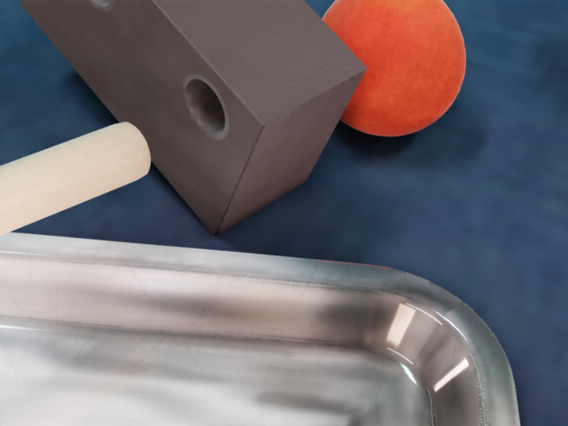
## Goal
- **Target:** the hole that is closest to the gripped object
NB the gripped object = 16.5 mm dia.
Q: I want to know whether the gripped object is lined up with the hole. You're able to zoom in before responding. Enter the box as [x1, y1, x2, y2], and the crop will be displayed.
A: [0, 0, 340, 340]
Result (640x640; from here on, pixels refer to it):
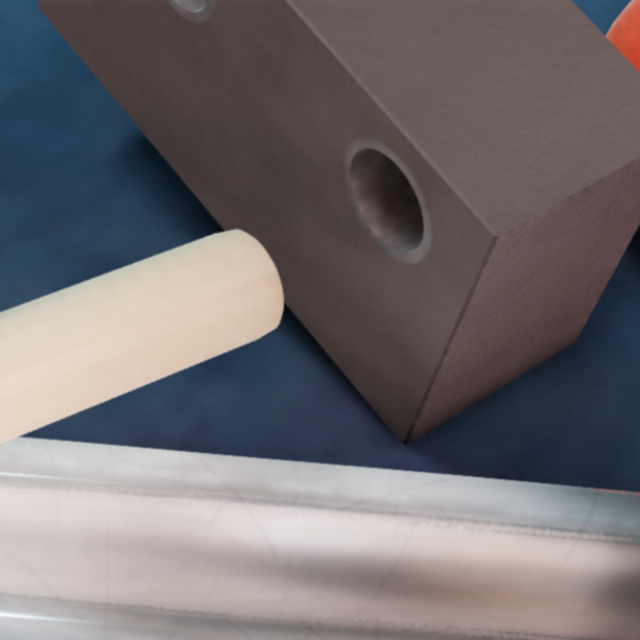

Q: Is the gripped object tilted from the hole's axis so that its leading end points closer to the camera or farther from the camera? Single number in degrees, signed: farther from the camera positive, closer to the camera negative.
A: -0.9

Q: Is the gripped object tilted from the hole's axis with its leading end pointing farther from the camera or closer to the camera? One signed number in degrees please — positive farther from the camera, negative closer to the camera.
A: -0.9

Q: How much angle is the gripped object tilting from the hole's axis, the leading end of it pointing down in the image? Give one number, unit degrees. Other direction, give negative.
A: +5.9

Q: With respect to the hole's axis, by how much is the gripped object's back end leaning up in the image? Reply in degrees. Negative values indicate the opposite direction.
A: +5.9

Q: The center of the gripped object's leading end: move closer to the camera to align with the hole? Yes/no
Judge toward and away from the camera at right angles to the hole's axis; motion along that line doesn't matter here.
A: yes

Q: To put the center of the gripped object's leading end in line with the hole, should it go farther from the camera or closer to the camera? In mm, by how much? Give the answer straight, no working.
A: closer, 1.3 mm

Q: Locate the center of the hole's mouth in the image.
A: (386, 201)

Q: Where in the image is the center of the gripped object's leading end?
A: (263, 275)

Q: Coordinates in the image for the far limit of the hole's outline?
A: (361, 214)

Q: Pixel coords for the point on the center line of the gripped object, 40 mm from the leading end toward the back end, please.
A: (15, 372)

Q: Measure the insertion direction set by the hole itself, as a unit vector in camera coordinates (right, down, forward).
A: [0.72, -0.45, 0.52]

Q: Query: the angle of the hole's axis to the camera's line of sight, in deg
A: 59.6°

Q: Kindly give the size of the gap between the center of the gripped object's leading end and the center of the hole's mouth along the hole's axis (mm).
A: 23.8 mm

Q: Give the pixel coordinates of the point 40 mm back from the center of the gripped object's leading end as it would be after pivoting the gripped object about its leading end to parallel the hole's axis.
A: (30, 398)
